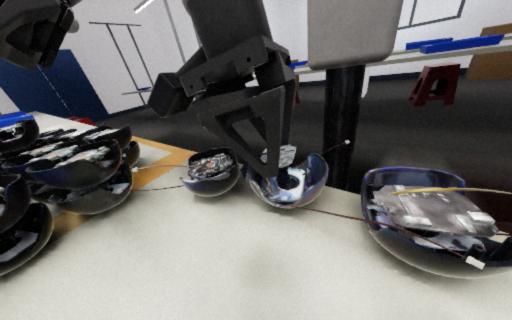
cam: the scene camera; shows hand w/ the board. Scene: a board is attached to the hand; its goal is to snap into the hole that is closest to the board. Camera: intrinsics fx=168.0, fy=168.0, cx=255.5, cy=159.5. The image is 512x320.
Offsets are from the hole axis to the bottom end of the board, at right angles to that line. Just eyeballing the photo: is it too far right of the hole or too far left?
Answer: It's too far left.
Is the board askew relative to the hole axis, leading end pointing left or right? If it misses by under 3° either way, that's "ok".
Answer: Right
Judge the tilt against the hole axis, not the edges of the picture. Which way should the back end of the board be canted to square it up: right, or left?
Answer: It should be canted right.
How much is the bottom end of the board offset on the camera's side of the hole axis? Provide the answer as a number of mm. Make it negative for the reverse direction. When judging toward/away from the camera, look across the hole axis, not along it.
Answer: 4.1
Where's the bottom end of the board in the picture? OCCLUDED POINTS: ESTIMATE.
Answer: (284, 181)
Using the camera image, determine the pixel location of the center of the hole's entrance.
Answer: (287, 182)
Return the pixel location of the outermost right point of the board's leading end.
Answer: (291, 180)
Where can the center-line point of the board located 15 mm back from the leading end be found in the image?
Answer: (280, 170)
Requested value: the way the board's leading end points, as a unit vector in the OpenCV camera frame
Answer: [0.29, 0.87, 0.39]
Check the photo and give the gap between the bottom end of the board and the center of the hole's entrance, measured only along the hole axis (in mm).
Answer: 5.2 mm
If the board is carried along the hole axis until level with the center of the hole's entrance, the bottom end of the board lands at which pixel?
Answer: (284, 185)
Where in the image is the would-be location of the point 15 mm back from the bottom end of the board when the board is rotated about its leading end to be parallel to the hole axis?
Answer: (283, 170)
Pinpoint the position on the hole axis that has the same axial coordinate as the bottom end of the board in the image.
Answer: (287, 179)
